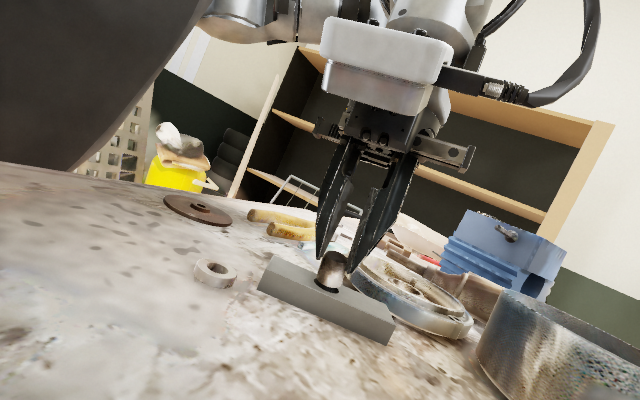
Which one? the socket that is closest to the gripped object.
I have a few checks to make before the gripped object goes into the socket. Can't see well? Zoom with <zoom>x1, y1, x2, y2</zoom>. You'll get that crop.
<zoom>280, 220, 380, 320</zoom>
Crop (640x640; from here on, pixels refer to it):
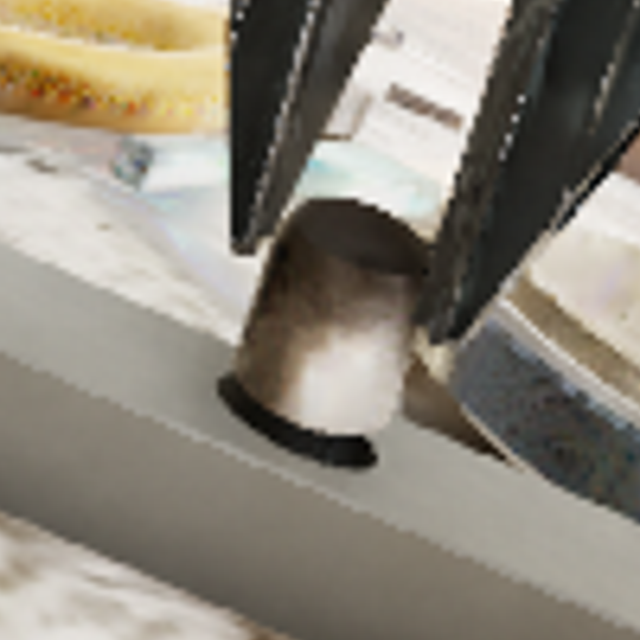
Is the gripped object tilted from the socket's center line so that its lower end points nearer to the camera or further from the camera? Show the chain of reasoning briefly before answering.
If it were straight, the gripped object would be seen about 73° from end-on
It's seen about 63° from end-on
Its upper end leans 73 - 63 = 10° nearer to the camera, so its lower end points further from the camera
=> further
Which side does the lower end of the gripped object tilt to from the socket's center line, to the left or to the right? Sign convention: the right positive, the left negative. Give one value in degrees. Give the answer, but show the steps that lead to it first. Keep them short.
Lower end at (312, 383)
10 mm back along its center line: (343, 294)
If it were straight, that would be at (354, 292)
The difference has a component of 9.7 px to the left
At about 10.41 px/mm, that's 9.7 / 10.41 = 0.9 mm
Its upper end leans asin(0.9 / 10) = 5° that way, so its lower end points to the right
=> 5
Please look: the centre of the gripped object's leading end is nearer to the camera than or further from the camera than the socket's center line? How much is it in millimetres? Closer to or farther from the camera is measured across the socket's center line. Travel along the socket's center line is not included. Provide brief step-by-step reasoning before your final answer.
Lower end at (312, 383), socket at (296, 419)
Gap along the axis ≈ 3.6 mm
Pushed straight in, it lands at (297, 416)
Its miss has a component of 2.8 px further from the camera
Scale that way ≈ 3.25 px/mm
Offset = 2.8 / 3.25 = 0.9 mm
=> further, 0.9 mm
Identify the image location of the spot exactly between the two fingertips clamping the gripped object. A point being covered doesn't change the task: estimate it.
(335, 302)
